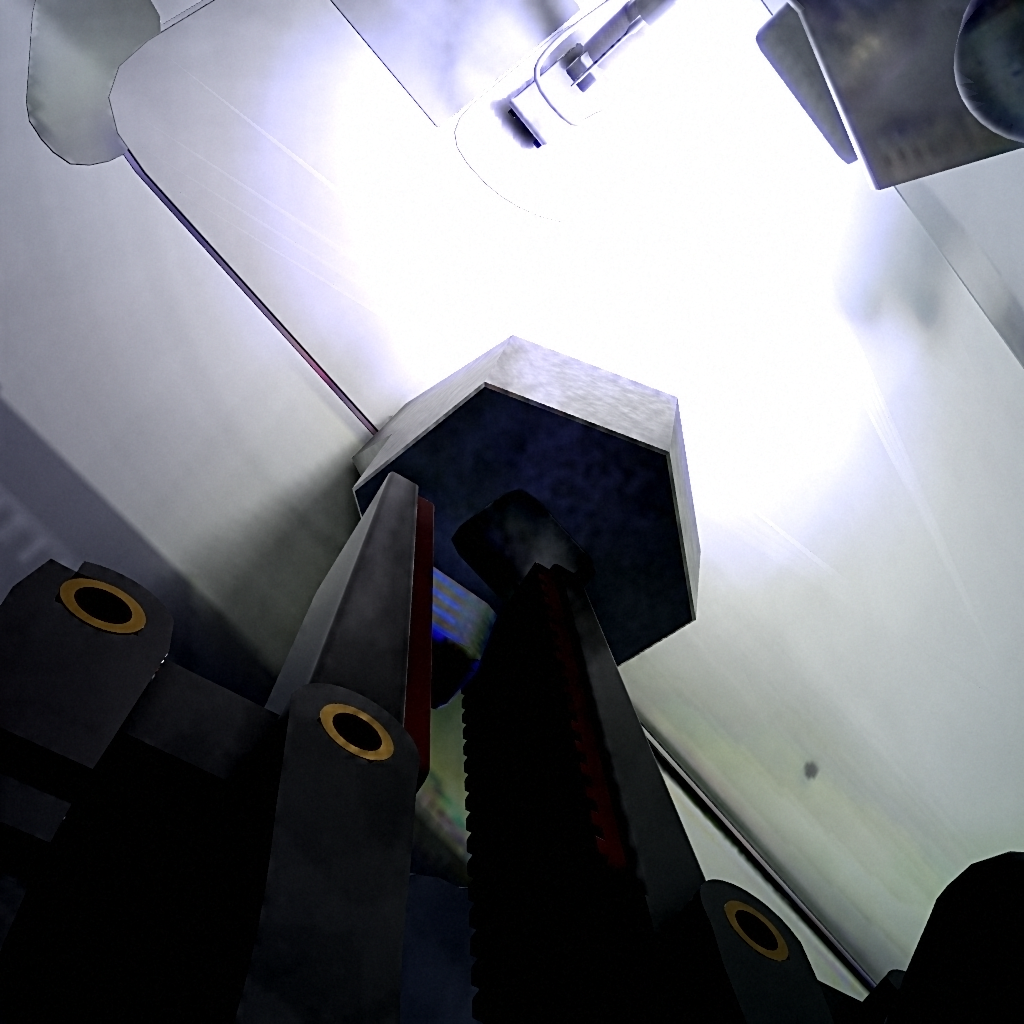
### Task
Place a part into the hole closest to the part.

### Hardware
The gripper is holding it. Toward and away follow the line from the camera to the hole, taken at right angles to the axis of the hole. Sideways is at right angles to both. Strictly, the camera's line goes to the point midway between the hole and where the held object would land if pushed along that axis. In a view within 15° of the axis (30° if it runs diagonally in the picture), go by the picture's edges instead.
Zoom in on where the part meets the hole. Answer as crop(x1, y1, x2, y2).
crop(150, 340, 650, 840)
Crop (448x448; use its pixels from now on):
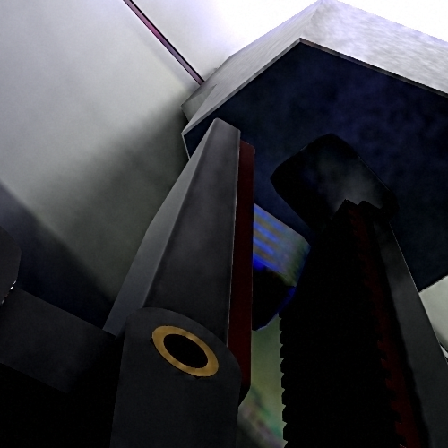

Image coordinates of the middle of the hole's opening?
(334, 193)

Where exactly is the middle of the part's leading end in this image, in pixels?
(256, 239)

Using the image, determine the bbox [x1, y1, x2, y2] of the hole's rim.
[262, 126, 406, 255]

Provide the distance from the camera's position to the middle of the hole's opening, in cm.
18.1 cm

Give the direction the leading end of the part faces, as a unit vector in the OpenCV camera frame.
[0.20, -0.46, 0.86]

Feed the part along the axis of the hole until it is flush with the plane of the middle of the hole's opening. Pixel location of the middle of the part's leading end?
(280, 189)

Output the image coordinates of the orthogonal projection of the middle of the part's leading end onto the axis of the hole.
(315, 244)

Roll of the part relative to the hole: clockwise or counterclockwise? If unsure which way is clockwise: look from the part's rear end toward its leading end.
counterclockwise

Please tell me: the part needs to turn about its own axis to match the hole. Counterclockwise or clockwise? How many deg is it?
clockwise, 14°

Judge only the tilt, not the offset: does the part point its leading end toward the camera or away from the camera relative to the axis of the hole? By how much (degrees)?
toward, 1°

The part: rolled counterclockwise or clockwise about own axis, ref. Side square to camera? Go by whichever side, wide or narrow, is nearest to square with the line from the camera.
clockwise

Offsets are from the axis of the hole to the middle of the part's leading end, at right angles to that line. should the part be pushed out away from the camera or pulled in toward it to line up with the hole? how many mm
pulled in toward the camera, 3.7 mm
